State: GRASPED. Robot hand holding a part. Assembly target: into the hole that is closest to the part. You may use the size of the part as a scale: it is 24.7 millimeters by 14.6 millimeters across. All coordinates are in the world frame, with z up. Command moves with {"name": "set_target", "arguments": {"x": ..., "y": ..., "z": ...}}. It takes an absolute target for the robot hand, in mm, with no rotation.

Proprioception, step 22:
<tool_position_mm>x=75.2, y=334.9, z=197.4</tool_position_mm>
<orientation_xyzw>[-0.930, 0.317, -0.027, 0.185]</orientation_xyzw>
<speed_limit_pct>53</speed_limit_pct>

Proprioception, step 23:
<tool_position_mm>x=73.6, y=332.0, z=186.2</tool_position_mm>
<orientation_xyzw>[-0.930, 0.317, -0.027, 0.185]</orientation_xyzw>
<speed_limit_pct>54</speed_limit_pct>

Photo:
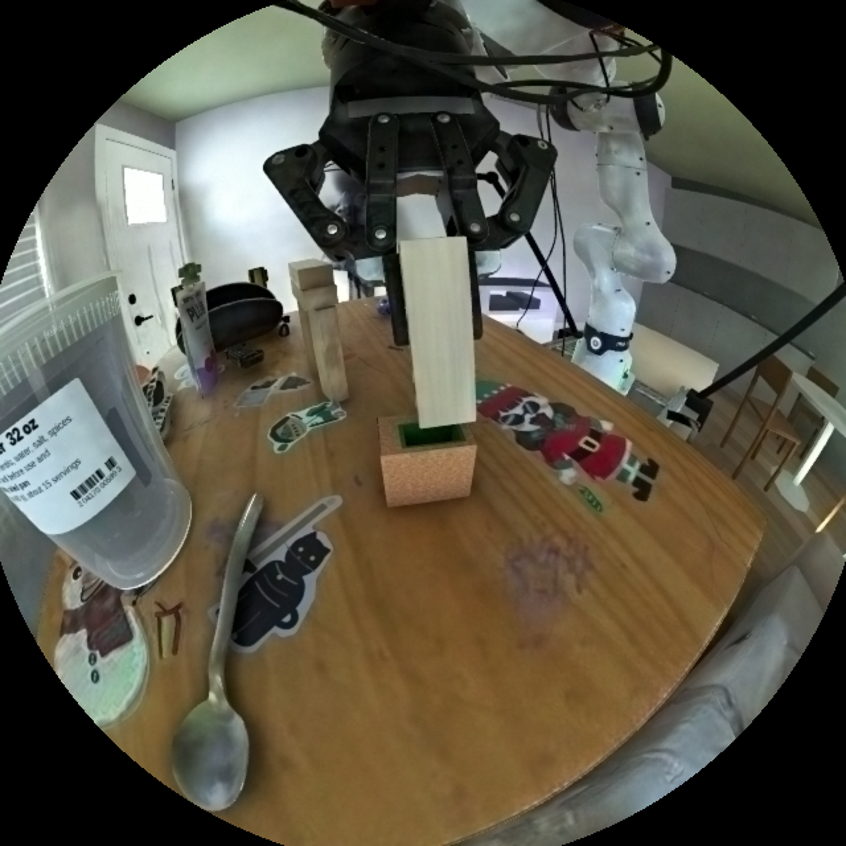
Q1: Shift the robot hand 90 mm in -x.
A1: {"name": "set_target", "arguments": {"x": -16.4, "y": 332.0, "z": 186.2}}
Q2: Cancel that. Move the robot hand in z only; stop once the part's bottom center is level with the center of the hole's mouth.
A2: {"name": "set_target", "arguments": {"x": 73.6, "y": 332.0, "z": 174.1}}
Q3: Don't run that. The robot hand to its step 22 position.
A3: {"name": "set_target", "arguments": {"x": 75.2, "y": 334.9, "z": 197.4}}
